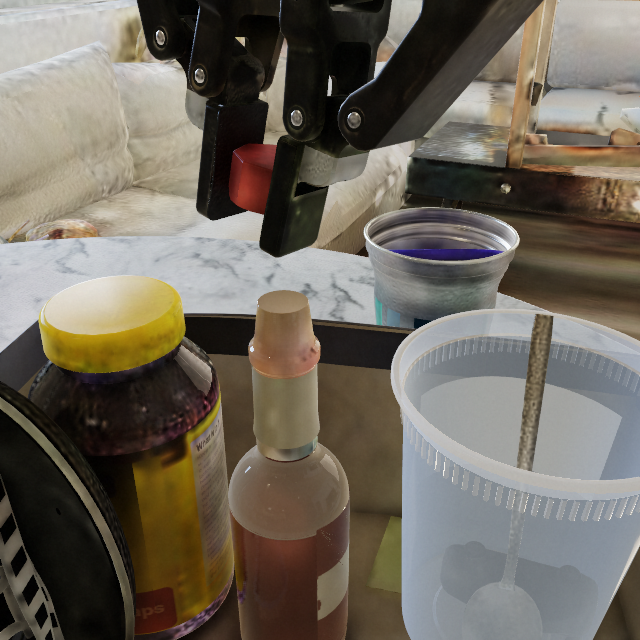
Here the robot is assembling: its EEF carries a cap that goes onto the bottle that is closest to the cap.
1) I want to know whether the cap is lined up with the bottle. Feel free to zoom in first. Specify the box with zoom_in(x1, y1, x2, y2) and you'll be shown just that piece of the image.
zoom_in(130, 110, 360, 340)
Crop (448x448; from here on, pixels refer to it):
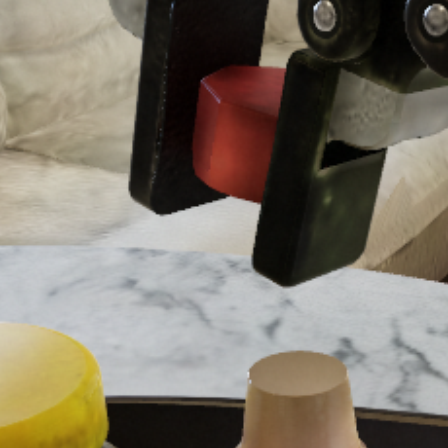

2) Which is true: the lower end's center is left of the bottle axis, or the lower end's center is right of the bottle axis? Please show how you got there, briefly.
Lower end at (266, 175), bottle at (297, 372)
Gap along the axis ≈ 37.1 mm
Pushed straight on, it lands at (274, 373)
Its miss has a component of 23.8 px left
Scale that way ≈ 5.57 px/mm
Offset = 23.8 / 5.57 = 4.3 mm
Answer: left

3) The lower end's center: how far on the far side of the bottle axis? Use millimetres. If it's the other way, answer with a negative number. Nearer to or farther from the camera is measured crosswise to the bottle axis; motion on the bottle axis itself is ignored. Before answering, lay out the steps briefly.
Lower end at (266, 175), bottle at (297, 372)
Gap along the axis ≈ 37.1 mm
Pushed straight on, it lands at (274, 373)
Its miss has a component of 0.3 px toward the camera
Scale that way ≈ 2.55 px/mm
Offset = 0.3 / 2.55 = 0.1 mm
Answer: -0.1

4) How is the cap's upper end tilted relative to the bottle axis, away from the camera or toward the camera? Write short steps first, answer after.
If it were straight, the cap would be seen about 71° from end-on
It's seen about 67° from end-on
Its upper end leans 71 - 67 = 4° toward the camera, so its lower end points away from the camera
Answer: toward

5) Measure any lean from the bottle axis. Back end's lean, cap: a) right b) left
a
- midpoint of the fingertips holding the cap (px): (245, 232)
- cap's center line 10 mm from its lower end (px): (275, 118)
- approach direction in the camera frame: [0.00, 0.88, 0.48]
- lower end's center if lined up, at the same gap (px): (291, 174)
